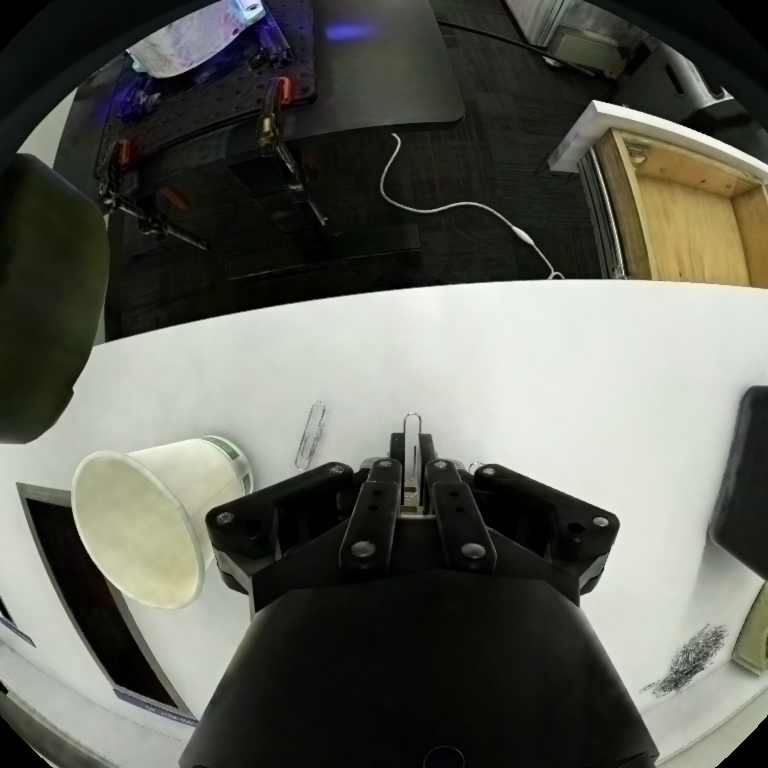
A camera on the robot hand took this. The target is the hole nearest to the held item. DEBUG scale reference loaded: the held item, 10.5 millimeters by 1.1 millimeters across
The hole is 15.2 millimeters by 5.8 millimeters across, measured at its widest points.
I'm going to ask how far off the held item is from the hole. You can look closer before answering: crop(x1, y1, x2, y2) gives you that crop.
crop(370, 420, 490, 540)
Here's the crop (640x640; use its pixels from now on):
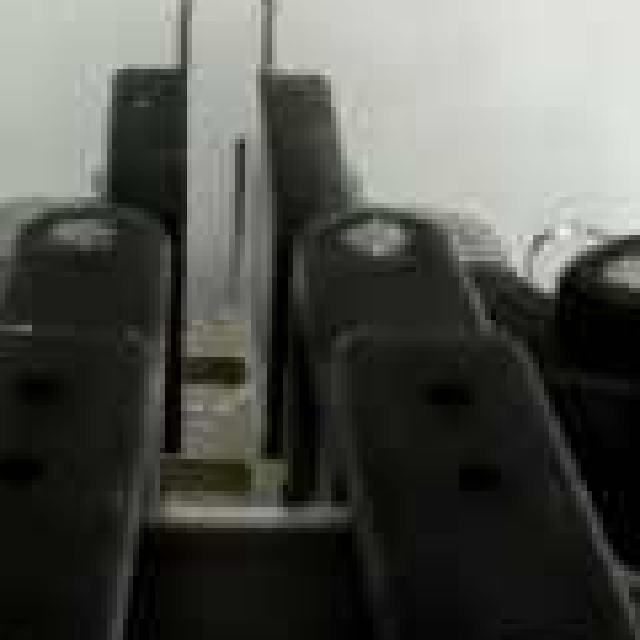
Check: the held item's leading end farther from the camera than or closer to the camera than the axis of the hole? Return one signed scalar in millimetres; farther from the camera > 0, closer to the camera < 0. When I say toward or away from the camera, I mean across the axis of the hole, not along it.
0.7
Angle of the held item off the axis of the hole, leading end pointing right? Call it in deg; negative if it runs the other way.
4
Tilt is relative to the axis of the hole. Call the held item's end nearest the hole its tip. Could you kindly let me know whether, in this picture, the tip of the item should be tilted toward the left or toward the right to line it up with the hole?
The tip should be tilted toward the left.
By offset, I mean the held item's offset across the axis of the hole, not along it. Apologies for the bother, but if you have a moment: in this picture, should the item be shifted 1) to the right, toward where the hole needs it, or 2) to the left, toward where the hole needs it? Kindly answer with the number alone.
2
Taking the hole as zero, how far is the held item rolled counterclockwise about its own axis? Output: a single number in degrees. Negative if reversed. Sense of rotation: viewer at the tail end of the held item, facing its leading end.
10
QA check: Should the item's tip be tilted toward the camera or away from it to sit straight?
The tip should be tilted 6° away from the camera.
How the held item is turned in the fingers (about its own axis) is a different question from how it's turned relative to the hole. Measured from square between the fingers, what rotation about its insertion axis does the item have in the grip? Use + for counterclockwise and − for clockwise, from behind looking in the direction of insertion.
11°
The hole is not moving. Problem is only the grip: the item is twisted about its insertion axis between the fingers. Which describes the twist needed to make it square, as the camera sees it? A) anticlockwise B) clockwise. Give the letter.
B
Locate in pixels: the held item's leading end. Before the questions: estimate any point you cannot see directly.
(210, 418)
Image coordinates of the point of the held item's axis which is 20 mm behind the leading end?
(215, 244)
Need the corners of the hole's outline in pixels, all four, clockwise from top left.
(109, 452), (254, 461), (256, 495), (108, 486)
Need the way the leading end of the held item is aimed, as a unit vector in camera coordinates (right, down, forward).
[0.00, 0.98, 0.21]
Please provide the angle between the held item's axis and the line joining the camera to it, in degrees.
59
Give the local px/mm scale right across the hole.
9.6
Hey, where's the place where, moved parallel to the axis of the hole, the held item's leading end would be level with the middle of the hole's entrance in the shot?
(204, 472)
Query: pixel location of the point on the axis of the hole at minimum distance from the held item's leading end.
(188, 420)
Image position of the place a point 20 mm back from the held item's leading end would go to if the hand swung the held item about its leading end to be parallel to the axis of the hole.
(229, 255)
